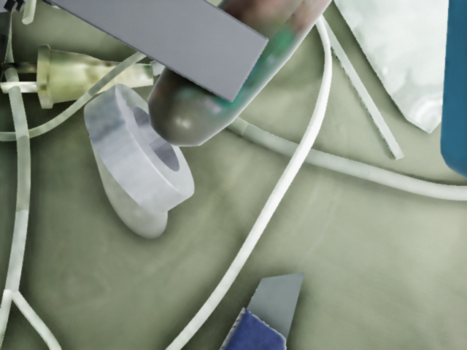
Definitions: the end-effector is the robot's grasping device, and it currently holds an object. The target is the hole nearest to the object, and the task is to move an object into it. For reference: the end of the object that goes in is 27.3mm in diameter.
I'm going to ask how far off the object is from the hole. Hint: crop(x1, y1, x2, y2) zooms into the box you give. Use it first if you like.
crop(120, 0, 380, 260)
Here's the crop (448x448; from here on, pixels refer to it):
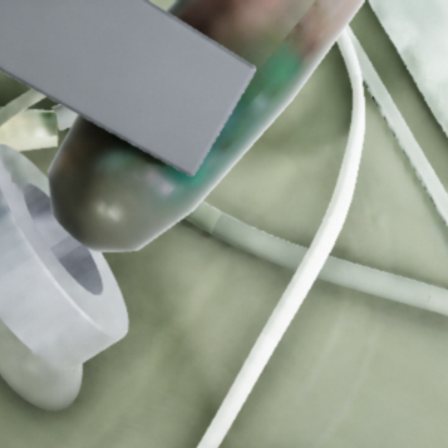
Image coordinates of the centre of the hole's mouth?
(64, 239)
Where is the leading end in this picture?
(73, 233)
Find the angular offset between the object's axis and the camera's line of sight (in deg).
75
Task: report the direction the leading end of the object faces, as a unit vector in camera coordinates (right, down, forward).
[-0.67, 0.71, 0.22]
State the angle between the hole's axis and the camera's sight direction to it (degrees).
76
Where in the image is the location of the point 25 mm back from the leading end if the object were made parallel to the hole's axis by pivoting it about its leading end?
(167, 171)
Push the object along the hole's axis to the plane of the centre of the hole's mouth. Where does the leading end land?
(63, 239)
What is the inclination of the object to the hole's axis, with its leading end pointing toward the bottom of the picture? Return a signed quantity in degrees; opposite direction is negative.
15
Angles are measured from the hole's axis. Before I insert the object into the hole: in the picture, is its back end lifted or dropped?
Lifted
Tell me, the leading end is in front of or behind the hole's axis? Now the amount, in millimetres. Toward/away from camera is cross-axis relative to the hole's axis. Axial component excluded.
0.7 mm in front
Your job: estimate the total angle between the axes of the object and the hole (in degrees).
15
